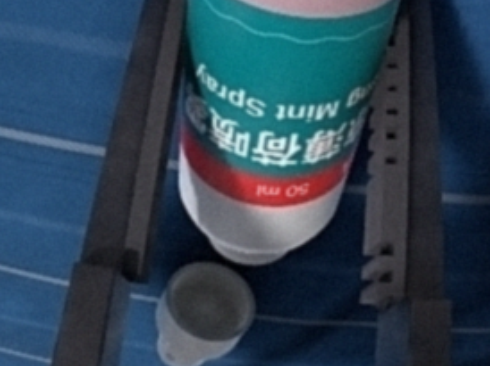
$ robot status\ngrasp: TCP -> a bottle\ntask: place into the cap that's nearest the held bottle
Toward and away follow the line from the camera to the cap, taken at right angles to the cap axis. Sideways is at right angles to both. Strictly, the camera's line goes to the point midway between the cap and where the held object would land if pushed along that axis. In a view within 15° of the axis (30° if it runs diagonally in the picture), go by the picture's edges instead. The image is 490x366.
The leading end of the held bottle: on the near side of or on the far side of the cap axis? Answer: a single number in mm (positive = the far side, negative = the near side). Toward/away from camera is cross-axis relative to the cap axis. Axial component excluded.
1.5
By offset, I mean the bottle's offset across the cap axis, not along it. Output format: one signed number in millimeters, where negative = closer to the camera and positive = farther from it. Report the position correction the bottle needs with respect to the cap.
-1.5
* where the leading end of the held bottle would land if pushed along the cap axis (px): (211, 295)
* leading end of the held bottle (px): (251, 227)
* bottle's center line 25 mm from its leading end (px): (264, 158)
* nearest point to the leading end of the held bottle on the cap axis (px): (251, 233)
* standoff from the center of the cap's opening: 35.2 mm
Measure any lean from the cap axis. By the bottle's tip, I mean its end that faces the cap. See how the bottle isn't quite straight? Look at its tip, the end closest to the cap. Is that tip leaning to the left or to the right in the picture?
Right
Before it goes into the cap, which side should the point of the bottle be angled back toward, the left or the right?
It should be angled back toward the left.
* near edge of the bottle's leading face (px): (232, 260)
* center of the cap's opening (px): (210, 300)
